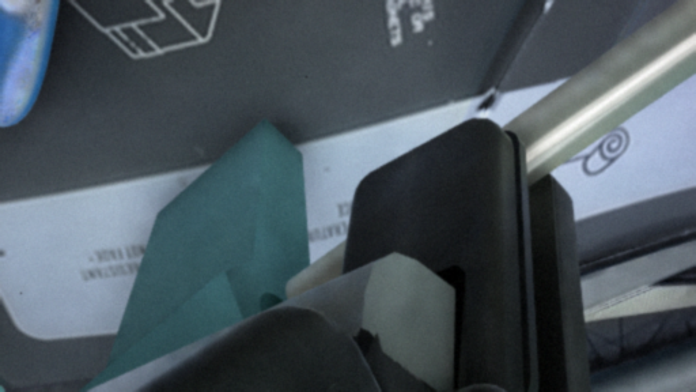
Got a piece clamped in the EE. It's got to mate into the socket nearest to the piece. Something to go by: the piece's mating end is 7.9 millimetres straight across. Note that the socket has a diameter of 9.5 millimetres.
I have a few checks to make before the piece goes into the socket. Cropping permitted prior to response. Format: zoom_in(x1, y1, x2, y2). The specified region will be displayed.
zoom_in(200, 240, 340, 380)
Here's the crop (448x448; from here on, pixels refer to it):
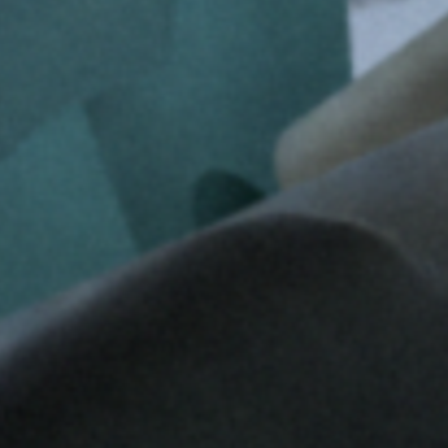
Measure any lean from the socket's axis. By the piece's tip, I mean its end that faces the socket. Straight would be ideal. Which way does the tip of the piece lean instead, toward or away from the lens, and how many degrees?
Away from the lens, 4.0°
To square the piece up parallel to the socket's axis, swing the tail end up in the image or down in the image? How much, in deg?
up, 3.1 deg
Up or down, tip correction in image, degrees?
Down 3.1°
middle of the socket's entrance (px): [269, 260]
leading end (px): [324, 214]
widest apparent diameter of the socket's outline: 220 px
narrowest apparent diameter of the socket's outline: 91 px
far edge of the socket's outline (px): [303, 233]
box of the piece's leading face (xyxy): [261, 136, 385, 294]
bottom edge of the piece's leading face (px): [377, 289]
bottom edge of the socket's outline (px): [336, 348]
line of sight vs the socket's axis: 65.9 deg
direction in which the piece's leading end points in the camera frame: [-0.76, 0.56, 0.33]
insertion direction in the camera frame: [-0.75, 0.61, 0.26]
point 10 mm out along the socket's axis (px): [441, 124]
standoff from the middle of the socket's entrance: 3 mm
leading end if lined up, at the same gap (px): [323, 217]
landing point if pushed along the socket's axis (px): [270, 256]
